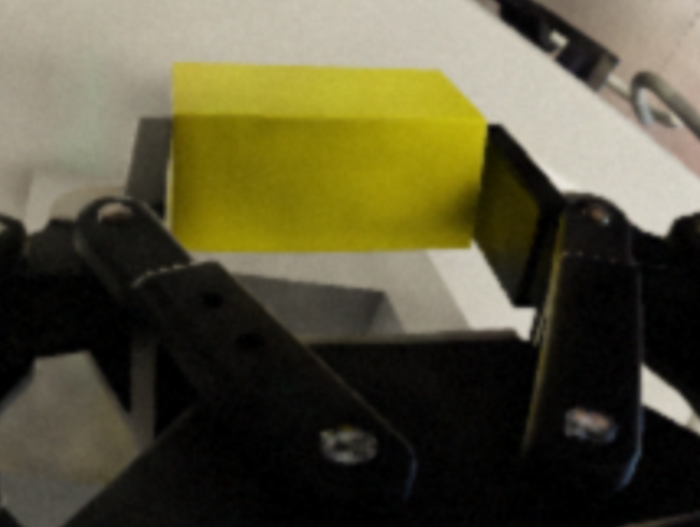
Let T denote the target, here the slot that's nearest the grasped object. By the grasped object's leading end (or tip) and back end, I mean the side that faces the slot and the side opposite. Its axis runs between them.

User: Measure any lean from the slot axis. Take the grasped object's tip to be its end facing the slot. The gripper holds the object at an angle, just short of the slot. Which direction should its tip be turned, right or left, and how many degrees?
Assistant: Left, 11 degrees

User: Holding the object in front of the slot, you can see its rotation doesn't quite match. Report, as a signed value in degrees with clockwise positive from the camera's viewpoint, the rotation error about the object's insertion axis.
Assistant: +4 degrees

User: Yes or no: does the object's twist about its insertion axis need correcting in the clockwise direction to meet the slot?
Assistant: No
